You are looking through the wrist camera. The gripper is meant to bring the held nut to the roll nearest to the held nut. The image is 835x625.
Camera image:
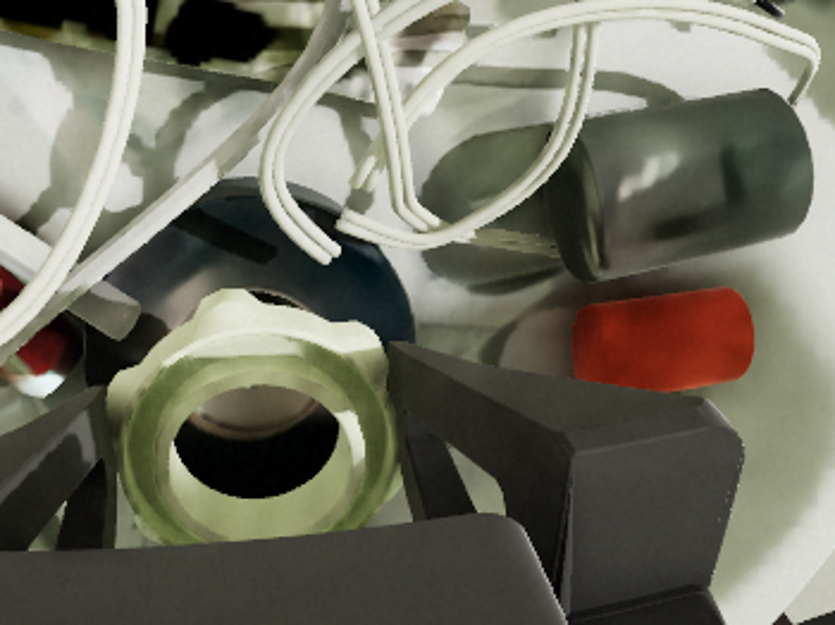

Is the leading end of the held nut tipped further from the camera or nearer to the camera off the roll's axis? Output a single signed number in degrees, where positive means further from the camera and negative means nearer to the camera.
0

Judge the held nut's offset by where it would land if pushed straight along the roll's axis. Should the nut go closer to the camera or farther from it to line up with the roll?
Farther

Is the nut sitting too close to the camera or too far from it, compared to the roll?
Too close
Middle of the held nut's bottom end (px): (256, 427)
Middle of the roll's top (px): (251, 361)
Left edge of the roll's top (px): (83, 375)
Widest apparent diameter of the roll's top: 337 px
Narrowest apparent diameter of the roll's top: 305 px
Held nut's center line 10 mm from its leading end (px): (258, 454)
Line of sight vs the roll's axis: 23°
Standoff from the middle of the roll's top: 4.28 cm
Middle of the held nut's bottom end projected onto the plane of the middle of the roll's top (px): (248, 340)
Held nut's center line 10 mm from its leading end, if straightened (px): (258, 454)
